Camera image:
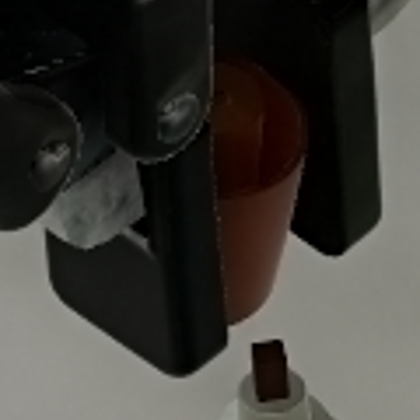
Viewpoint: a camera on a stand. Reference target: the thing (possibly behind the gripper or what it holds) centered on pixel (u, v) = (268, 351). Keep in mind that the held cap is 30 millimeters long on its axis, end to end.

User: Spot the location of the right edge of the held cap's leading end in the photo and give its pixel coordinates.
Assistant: [277, 265]

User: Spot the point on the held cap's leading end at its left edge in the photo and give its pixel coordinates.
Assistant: [110, 264]

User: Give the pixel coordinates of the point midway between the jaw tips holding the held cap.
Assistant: [216, 264]

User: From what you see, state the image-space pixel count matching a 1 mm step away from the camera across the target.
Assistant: 6.5

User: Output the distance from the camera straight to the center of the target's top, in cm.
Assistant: 62.2 cm

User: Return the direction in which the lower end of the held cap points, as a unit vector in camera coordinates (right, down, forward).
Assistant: [-0.06, 0.56, 0.82]

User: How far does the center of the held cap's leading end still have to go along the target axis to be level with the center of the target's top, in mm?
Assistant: 10.5 mm

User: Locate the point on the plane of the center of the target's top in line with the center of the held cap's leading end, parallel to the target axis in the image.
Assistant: [199, 332]

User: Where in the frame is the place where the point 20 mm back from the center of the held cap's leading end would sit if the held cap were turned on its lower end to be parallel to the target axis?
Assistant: [183, 131]

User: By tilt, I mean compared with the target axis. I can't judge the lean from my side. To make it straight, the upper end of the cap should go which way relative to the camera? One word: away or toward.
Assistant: away

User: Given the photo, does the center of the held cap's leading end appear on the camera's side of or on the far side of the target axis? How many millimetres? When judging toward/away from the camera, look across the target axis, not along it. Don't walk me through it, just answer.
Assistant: 3.7 mm to the far side

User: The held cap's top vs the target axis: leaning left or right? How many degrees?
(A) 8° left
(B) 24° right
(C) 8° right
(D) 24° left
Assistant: C

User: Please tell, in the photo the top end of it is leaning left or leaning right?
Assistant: right
